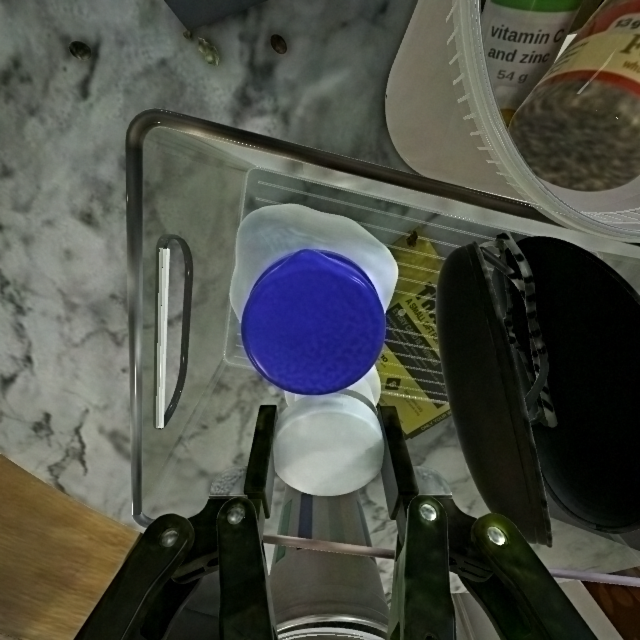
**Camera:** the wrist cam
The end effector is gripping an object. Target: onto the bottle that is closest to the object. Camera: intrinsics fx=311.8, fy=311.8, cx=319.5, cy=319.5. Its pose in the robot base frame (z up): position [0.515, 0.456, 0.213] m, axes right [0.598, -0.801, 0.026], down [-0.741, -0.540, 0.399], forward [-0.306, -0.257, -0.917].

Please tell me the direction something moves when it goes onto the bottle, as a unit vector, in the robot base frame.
[0.00, 0.00, -1.00]
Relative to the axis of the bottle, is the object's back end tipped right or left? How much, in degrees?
1 degree left
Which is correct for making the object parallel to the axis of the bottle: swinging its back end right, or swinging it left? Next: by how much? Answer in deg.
1 degree right
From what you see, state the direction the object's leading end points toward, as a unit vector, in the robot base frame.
[0.00, -0.01, -1.00]
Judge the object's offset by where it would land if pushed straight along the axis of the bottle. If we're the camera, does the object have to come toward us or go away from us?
away from us
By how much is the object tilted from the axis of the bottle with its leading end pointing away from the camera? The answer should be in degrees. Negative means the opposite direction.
0
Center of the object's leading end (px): (327, 436)
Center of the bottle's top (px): (335, 423)
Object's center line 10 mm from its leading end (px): (328, 454)
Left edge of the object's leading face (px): (274, 440)
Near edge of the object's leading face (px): (323, 392)
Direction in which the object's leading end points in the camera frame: [-0.01, -0.40, 0.92]
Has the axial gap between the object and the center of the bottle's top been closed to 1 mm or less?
No
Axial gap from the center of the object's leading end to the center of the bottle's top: 11.2 mm
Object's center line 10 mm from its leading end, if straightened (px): (328, 454)
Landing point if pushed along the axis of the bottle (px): (326, 418)
